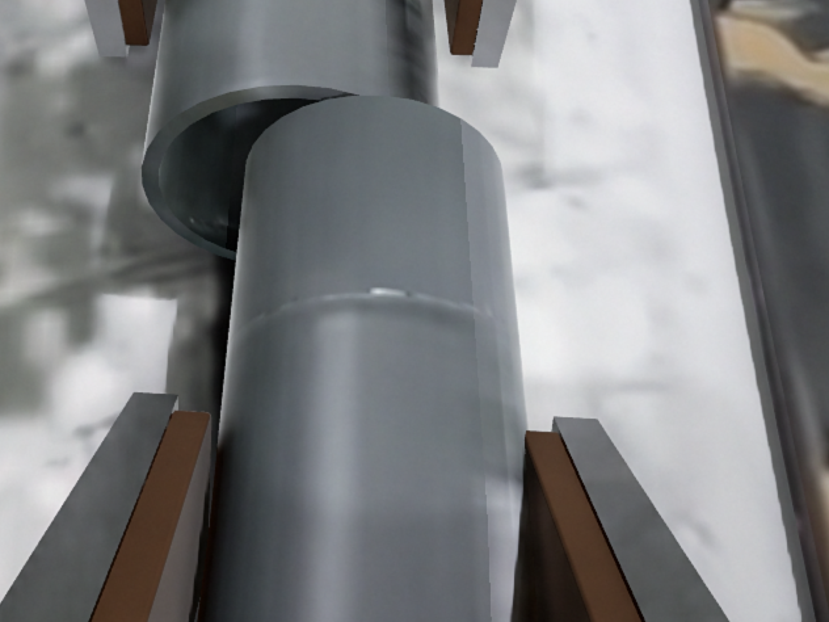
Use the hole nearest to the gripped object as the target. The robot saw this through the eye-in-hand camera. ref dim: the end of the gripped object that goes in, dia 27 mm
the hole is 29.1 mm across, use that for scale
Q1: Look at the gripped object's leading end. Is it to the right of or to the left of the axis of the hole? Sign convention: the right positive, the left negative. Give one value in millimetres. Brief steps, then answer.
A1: Leading end at (373, 185), hole at (294, 185)
Gap along the axis ≈ 2.7 mm
Pushed straight in, it lands at (373, 164)
Its miss has a component of 78.7 px to the right
Scale that way ≈ 9.31 px/mm
Offset = 78.7 / 9.31 = 8.5 mm
Answer: 8.5
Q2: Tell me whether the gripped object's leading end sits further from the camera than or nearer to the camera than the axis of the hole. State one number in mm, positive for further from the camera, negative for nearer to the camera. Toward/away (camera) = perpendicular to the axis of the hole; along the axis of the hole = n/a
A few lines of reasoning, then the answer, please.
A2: Leading end at (373, 185), hole at (294, 185)
Gap along the axis ≈ 2.7 mm
Pushed straight in, it lands at (373, 164)
Its miss has a component of 21.4 px nearer to the camera
Scale that way ≈ 5.63 px/mm
Offset = 21.4 / 5.63 = 3.8 mm
Answer: -3.8
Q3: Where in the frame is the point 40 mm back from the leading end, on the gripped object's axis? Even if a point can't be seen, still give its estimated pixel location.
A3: (358, 574)
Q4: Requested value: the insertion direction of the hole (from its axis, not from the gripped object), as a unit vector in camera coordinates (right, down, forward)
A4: [-0.01, -0.84, 0.54]
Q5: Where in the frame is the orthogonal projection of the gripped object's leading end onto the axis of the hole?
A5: (294, 206)
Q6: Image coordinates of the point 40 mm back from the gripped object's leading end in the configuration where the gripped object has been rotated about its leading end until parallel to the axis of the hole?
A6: (384, 579)
